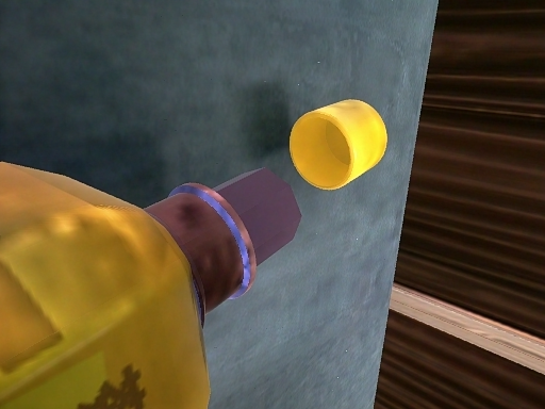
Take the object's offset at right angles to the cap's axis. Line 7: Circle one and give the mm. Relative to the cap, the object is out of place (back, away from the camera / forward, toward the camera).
Forward, toward the camera, 3.9 mm
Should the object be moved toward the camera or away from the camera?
away from the camera
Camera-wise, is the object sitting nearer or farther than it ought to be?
nearer
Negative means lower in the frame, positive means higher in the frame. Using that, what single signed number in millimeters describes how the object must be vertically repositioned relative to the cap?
+7.7 mm
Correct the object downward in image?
No
